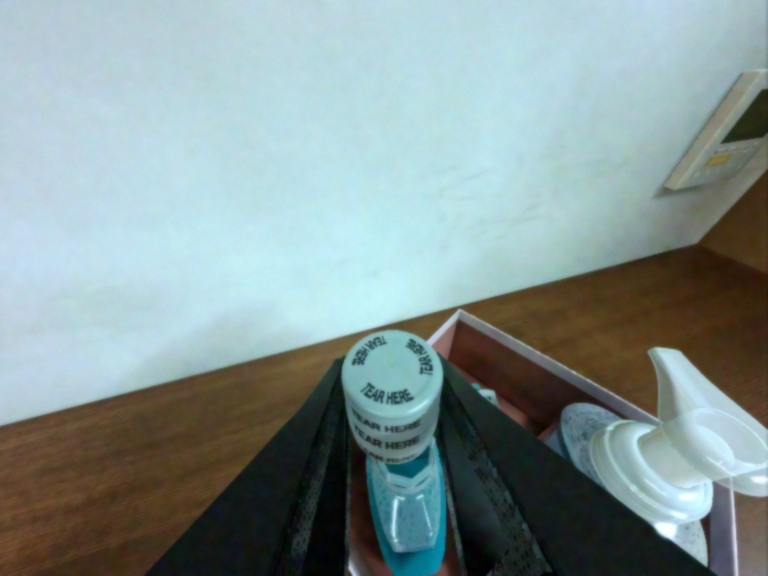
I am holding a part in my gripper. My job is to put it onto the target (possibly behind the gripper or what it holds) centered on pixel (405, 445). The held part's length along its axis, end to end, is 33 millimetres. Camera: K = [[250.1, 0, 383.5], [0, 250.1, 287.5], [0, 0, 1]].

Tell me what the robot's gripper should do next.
Tilt the part's top 5.0 degrees toward the camera, pivoting on its leading end. Shift the part 5.2 mm right and 3.5 mm toward the camera. Then guide it straight on.

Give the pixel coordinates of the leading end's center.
[392, 416]

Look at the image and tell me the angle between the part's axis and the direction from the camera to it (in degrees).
25.5 degrees

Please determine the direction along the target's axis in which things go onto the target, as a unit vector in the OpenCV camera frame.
[0.03, 0.74, 0.67]

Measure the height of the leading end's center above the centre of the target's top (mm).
20.2 mm

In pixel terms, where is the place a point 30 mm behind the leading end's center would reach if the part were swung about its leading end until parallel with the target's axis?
[392, 377]

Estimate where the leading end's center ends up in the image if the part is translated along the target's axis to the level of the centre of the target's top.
[393, 435]
